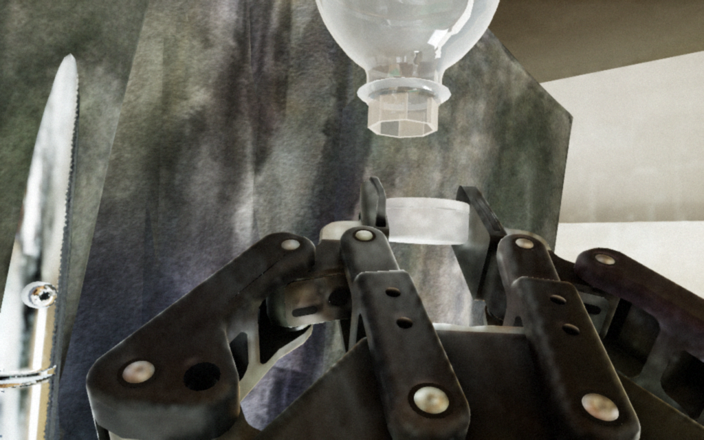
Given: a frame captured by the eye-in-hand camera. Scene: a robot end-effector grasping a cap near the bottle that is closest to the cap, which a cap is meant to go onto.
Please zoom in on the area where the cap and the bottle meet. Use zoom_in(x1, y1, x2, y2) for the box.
zoom_in(330, 60, 550, 280)
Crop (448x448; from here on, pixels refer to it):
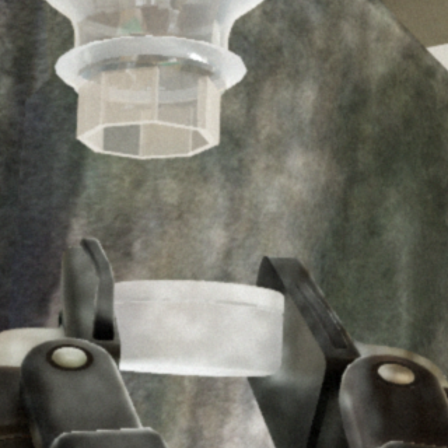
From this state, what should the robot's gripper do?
Shift the cap 7.5 mm left and 5.7 mm away from the camera. Then guide it straight on.
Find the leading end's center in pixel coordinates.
(190, 292)
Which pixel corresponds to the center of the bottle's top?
(148, 141)
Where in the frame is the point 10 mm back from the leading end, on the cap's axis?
(187, 356)
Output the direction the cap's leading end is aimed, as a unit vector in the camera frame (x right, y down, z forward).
[0.06, -0.99, 0.09]
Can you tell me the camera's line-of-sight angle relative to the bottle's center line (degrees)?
74 degrees
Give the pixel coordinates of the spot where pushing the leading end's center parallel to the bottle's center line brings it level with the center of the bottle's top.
(195, 131)
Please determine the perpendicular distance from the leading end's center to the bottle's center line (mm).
9.4 mm
